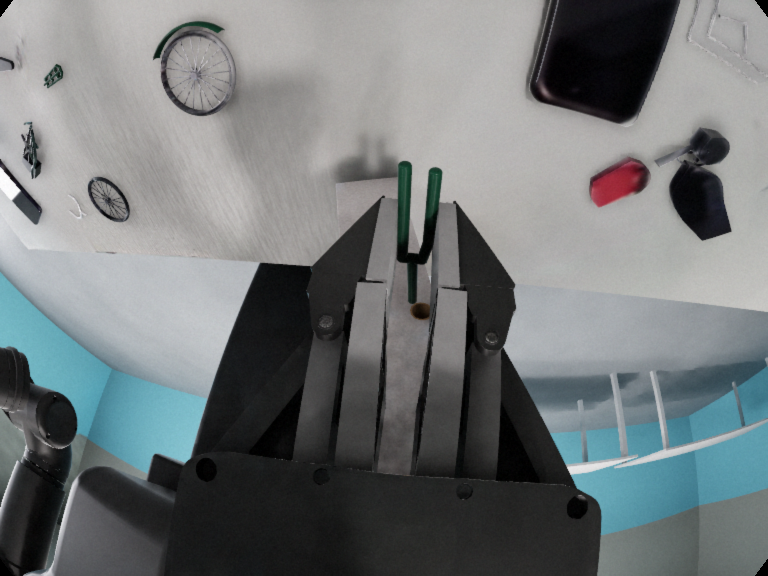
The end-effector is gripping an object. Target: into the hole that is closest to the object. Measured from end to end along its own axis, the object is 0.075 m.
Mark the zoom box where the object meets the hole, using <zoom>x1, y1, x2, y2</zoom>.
<zoom>370, 240, 470, 340</zoom>
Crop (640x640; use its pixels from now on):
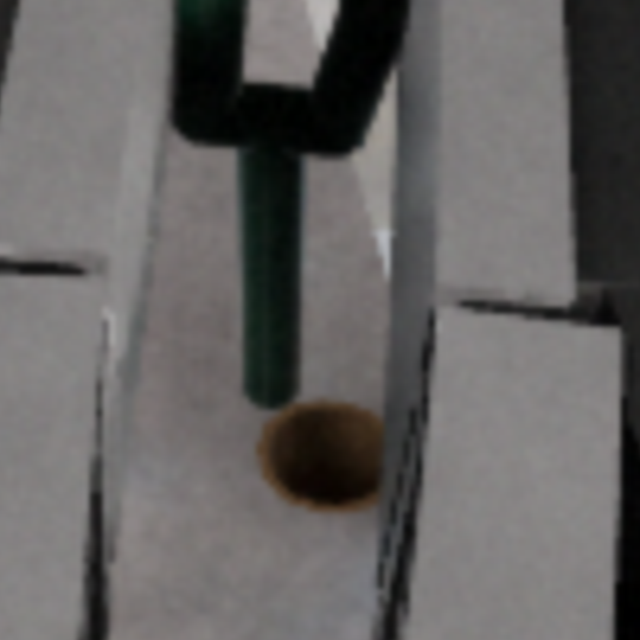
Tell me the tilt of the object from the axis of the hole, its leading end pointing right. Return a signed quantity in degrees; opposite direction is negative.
+0.6
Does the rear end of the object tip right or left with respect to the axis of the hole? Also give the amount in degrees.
left, 0.6°
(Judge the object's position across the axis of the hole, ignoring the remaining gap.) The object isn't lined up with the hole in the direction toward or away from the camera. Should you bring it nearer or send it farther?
Nearer
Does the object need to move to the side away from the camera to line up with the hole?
No
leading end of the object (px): (270, 391)
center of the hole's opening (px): (329, 455)
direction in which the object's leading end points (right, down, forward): [0.03, 0.61, 0.80]
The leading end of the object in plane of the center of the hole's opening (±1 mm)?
no
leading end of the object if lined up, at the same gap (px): (334, 425)
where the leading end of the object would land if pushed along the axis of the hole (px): (267, 422)
